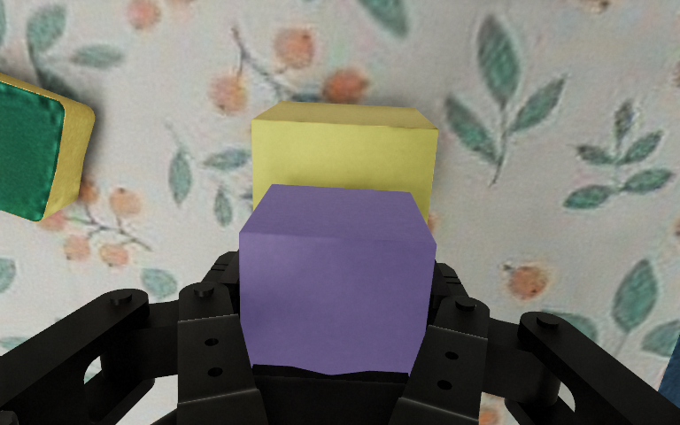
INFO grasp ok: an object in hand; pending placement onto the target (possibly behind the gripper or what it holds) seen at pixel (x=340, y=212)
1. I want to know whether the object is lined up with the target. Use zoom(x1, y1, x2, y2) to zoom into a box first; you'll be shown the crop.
zoom(210, 20, 570, 380)
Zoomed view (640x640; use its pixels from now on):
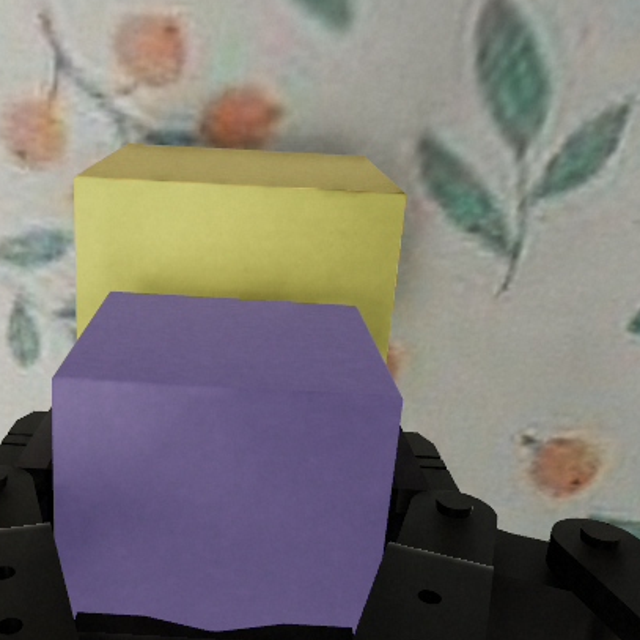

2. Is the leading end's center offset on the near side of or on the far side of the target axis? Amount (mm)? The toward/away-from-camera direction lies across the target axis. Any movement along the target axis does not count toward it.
far side, 10.8 mm

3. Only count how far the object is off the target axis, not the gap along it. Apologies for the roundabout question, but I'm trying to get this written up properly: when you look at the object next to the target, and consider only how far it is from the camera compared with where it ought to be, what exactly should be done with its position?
Move it closer to the camera

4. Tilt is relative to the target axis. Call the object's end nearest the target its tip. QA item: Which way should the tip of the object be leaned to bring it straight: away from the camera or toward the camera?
The tip should be leaned 2° toward the camera.
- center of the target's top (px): (231, 342)
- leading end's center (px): (226, 412)
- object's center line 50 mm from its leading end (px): (218, 542)
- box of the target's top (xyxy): [71, 174, 408, 489]
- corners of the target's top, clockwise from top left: (71, 174), (408, 192), (372, 489), (77, 472)
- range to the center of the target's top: 17.7 cm
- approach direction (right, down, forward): [0.04, -0.33, 0.94]
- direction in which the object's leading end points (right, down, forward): [0.02, -0.31, 0.95]
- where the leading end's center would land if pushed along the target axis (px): (228, 386)
